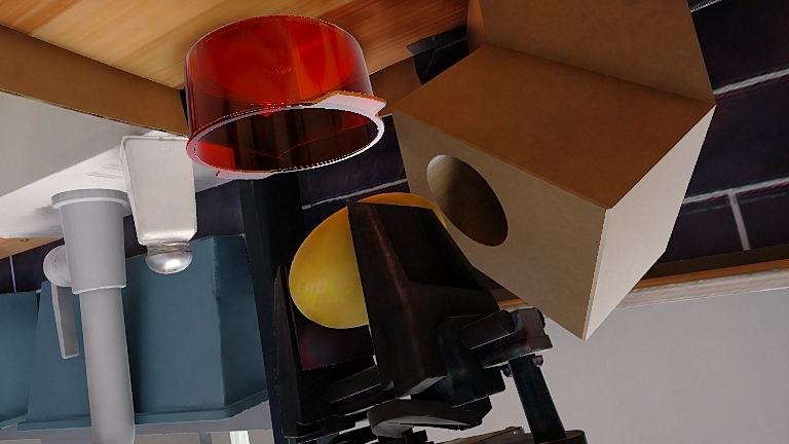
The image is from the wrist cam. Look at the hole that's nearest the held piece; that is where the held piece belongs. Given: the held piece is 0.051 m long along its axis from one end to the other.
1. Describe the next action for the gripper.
Tilt the held piece's back end 5.6 degrees down in the image and 3.4 degrees toward the camera, pivoting on its leading end. Move the held piece 3 mm down in the image. Then slide it straight in.
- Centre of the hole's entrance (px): [465, 202]
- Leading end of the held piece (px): [437, 213]
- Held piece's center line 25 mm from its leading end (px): [372, 256]
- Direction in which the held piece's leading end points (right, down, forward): [0.81, -0.51, 0.29]
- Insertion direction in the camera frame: [0.74, -0.58, 0.35]
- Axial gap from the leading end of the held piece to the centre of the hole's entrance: 10 mm
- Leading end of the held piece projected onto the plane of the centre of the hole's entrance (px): [459, 196]
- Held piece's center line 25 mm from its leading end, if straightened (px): [378, 262]
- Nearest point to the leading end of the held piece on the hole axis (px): [443, 220]
